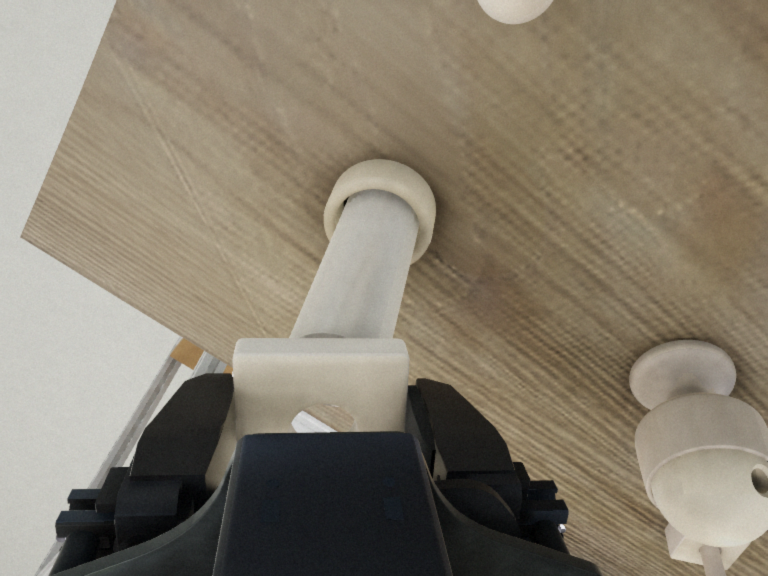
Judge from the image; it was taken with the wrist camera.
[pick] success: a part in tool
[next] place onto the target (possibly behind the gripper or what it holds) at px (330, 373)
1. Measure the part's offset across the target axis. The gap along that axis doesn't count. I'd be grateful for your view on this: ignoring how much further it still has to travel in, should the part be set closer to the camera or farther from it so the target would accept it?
closer
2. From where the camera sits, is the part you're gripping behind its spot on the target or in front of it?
Behind
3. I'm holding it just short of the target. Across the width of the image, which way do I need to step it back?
To the left.
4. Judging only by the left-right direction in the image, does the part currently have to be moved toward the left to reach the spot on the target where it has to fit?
Yes
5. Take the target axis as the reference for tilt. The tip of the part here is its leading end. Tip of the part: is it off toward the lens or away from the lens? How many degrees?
Away from the lens, 19°
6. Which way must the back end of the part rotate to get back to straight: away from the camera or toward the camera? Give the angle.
Away from the camera, 19°
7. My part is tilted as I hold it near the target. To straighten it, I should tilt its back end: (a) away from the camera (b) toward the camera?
a
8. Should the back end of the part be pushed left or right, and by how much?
Left, 10°
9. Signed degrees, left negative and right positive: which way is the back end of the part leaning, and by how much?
+10°
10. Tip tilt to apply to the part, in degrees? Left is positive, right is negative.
-10°
